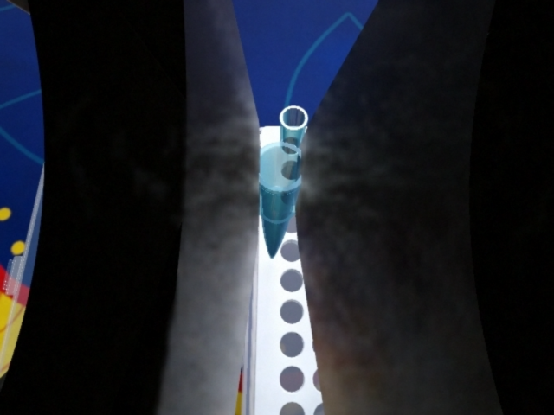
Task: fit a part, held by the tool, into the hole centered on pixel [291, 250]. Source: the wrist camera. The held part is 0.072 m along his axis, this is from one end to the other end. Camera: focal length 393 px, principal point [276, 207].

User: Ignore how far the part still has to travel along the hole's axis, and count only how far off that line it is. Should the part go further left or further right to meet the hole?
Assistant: right

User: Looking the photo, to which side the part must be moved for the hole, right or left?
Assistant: Right

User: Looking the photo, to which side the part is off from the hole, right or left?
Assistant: Left

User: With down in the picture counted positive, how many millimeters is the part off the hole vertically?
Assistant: 3 mm
